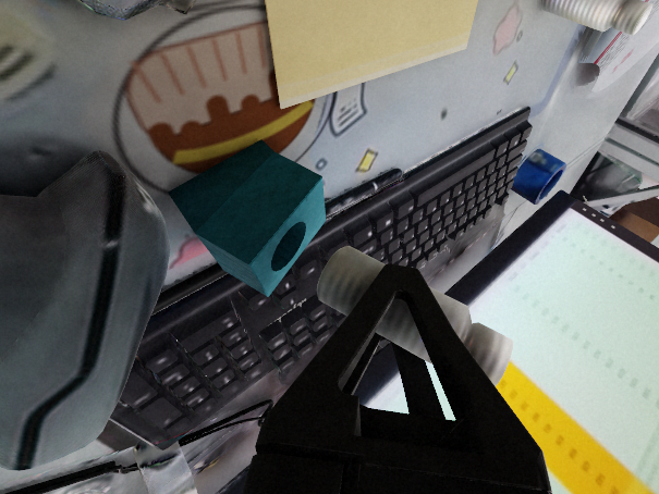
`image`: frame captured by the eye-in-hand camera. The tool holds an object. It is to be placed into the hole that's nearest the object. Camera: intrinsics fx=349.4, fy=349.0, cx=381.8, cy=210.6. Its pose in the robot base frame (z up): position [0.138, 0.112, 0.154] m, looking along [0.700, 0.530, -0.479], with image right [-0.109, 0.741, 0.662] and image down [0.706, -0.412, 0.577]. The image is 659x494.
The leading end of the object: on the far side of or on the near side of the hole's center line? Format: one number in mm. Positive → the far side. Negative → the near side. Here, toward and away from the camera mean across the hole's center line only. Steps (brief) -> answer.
Leading end at (331, 271), hole at (289, 246)
Gap along the axis ≈ 27.5 mm
Pushed straight in, it lands at (280, 242)
Its miss has a component of 9.4 px to the near side
Scale that way ≈ 0.77 px/mm
Offset = 9.4 / 0.77 = 12.2 mm
Answer: -12.2
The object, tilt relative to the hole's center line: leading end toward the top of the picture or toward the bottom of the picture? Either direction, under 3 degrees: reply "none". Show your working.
Leading end at (331, 271)
50 mm back along its center line: (434, 326)
If it were straight, that would be at (432, 328)
The difference has a component of 2.6 px toward the top of the picture
At about 2.47 px/mm, that's 2.6 / 2.47 = 1.1 mm
Its back end leans asin(1.1 / 50) = 1° that way, so its leading end points toward the bottom of the picture
Answer: none
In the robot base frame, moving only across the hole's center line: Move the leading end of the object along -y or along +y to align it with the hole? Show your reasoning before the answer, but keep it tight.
Move toward the bottom of the picture ≈ -0.3 mm, along [0.50, -0.82, 0.27]
Move to the far side ≈ 12.2 mm, along [0.86, 0.44, -0.27]
y: -0.3 × -0.82 + 12.2 × 0.44 = 5.6 mm
Answer: +y
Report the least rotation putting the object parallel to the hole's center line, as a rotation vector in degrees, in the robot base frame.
[-1, 4, -2]
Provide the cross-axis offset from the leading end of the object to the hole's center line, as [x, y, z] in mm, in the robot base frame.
[10.3, 5.6, -3.4]
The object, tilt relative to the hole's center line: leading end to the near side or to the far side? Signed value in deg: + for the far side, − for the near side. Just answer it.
+5
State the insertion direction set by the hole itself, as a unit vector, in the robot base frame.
[-0.10, -0.37, -0.92]
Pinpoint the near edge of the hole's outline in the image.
(280, 241)
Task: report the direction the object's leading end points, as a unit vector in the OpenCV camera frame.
[-0.88, -0.41, 0.25]
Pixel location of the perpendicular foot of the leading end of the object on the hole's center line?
(336, 273)
